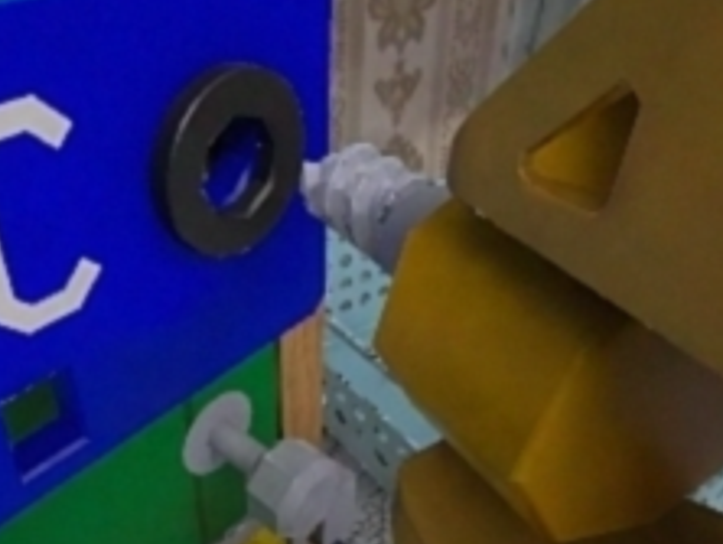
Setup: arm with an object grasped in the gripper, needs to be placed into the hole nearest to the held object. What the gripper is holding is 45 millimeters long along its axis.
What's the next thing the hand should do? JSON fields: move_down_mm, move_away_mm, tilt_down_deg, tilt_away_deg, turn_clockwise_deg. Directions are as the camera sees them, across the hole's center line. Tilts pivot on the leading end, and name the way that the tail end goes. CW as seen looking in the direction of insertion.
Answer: {"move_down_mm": 2.3, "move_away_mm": -5.5, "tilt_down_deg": -10, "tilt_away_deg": 20, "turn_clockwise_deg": 0}

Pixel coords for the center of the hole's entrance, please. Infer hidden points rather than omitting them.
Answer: (243, 167)

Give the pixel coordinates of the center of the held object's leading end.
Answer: (333, 176)

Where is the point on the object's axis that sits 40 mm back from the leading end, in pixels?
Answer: (619, 363)

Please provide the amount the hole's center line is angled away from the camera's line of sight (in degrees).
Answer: 48 degrees

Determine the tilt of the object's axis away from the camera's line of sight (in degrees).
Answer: 37 degrees

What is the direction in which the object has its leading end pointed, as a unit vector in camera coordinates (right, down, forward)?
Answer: [-0.33, -0.47, 0.81]

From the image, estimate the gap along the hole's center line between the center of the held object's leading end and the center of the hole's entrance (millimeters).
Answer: 9.3 mm

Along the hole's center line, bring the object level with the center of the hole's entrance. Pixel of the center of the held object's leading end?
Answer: (275, 158)

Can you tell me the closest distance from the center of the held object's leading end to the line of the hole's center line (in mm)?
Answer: 5.9 mm
